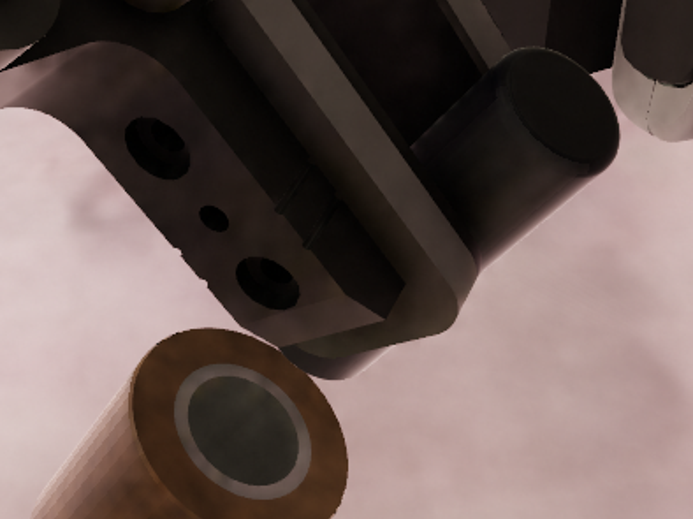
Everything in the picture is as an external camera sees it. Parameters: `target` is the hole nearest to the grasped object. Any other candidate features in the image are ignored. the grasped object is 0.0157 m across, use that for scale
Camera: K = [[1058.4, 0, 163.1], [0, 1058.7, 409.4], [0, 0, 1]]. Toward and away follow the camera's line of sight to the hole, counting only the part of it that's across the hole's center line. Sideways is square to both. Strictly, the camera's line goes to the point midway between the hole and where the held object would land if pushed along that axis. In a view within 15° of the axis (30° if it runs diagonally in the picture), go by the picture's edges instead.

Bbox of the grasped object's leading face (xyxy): [263, 266, 376, 381]
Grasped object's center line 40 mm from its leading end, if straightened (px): (546, 85)
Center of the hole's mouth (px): (244, 429)
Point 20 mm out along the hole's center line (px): (321, 350)
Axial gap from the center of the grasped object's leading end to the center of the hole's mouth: 21 mm
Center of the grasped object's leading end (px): (321, 322)
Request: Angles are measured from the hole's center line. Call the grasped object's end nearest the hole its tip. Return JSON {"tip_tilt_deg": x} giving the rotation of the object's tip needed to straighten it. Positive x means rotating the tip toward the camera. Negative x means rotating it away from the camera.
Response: {"tip_tilt_deg": 9.1}
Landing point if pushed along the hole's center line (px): (239, 409)
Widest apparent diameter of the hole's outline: 126 px
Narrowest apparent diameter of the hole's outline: 92 px
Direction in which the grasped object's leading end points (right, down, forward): [-0.36, 0.37, 0.86]
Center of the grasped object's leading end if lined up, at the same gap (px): (328, 344)
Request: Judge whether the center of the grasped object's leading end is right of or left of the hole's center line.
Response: Left
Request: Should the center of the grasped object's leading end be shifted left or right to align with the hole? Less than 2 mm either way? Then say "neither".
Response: Right
